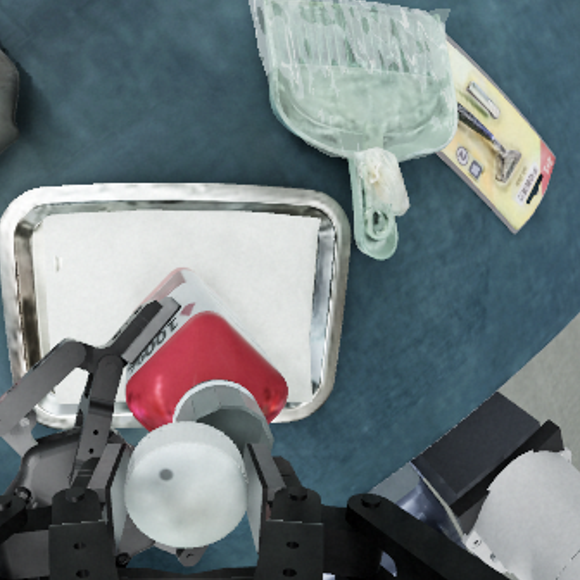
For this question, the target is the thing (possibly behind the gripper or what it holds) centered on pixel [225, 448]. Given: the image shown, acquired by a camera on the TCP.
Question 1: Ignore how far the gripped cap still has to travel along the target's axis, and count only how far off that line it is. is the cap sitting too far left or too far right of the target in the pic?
too far left
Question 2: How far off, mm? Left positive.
15.7 mm
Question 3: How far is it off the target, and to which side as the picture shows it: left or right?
15.7 mm to the left
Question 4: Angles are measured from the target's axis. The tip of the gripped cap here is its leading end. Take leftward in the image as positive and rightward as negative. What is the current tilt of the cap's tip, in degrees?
-3°
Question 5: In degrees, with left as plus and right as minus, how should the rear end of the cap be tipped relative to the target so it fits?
-3°
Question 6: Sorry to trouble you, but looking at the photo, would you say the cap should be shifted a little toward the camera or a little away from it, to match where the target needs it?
toward
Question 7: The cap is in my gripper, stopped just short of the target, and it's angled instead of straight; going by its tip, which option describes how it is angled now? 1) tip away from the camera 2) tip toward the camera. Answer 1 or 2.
1
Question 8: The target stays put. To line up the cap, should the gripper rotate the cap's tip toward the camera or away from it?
Rotate the tip 7° toward the camera.
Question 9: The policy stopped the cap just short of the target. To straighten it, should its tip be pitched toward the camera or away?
Its tip should be pitched toward the camera.
